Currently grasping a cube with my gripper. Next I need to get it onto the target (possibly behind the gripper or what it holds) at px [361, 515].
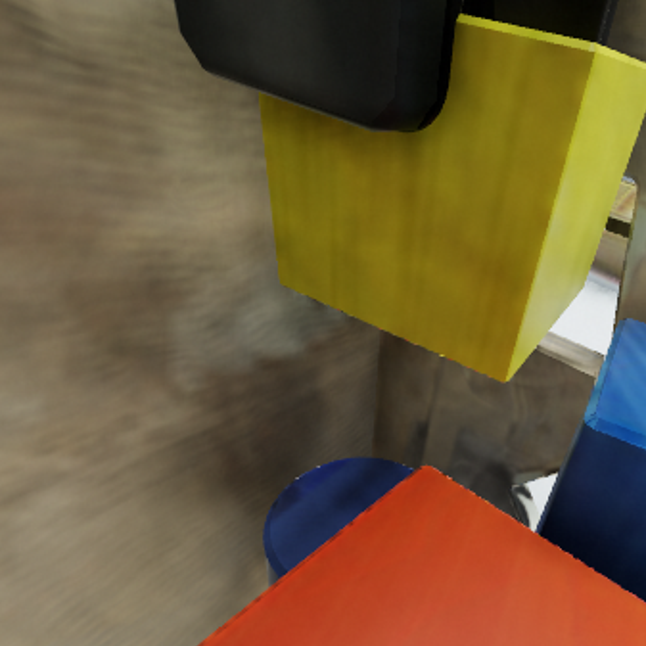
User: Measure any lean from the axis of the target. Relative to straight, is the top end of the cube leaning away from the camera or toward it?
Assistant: It leans 4 degrees toward the camera.
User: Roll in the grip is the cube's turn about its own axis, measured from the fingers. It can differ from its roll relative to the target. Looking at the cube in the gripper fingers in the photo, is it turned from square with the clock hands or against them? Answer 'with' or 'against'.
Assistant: against
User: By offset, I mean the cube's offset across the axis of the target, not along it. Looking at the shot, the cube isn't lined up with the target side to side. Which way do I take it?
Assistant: Left
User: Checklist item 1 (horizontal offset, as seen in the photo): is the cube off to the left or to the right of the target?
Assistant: Right
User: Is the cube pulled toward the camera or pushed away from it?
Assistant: pushed
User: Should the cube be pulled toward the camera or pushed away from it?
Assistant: pulled
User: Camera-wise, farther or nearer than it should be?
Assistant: Farther
